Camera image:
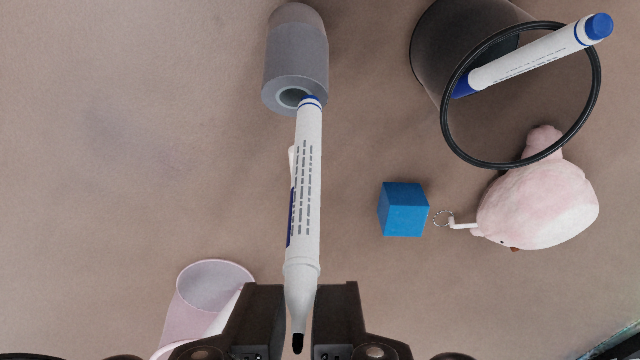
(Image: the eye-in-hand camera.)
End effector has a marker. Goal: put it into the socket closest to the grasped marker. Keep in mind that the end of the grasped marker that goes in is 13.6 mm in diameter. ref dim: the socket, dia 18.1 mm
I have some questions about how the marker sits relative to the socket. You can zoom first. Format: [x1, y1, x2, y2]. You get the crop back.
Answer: [240, 30, 400, 190]
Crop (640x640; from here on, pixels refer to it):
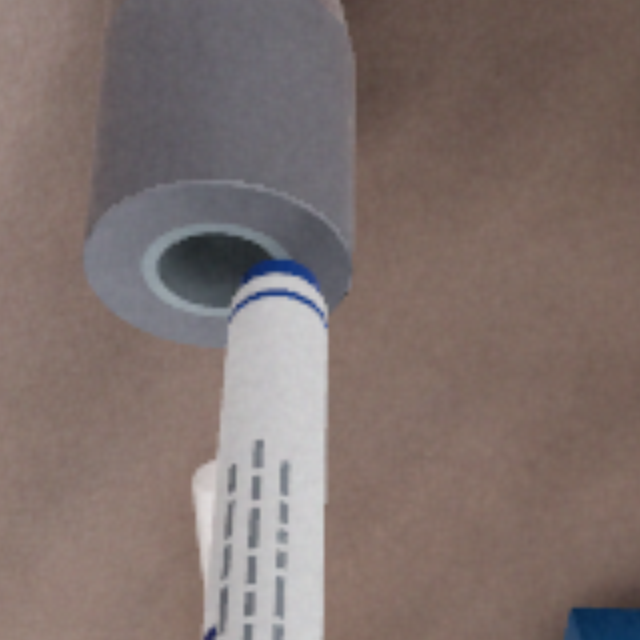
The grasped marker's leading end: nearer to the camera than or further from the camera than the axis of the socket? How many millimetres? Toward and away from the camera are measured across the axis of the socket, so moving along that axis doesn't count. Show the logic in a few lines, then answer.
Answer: Leading end at (279,289), socket at (218,271)
Gap along the axis ≈ 10.8 mm
Pushed straight in, it lands at (281,227)
Its miss has a component of 46.8 px nearer to the camera
Scale that way ≈ 4.28 px/mm
Offset = 46.8 / 4.28 = 10.9 mm
So: 10.9 mm nearer
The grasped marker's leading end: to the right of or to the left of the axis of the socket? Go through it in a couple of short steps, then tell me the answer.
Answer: Leading end at (279,289), socket at (218,271)
Gap along the axis ≈ 10.8 mm
Pushed straight in, it lands at (281,227)
Its miss has a component of 61.7 px to the right
Scale that way ≈ 6.87 px/mm
Offset = 61.7 / 6.87 = 9.0 mm
So: right
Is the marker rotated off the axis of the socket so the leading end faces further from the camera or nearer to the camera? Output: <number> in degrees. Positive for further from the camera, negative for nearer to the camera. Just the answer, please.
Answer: 15
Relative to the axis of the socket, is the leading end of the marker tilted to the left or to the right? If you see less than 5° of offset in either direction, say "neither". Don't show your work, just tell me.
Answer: neither
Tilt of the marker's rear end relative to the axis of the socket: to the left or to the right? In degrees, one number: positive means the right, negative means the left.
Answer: -1
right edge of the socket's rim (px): (279,274)
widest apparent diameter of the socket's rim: 122 px
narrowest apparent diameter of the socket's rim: 74 px
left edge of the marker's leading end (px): (239,287)
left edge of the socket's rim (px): (156,268)
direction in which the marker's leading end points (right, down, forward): [0.02, -0.74, 0.67]
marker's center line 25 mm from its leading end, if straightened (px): (275,441)
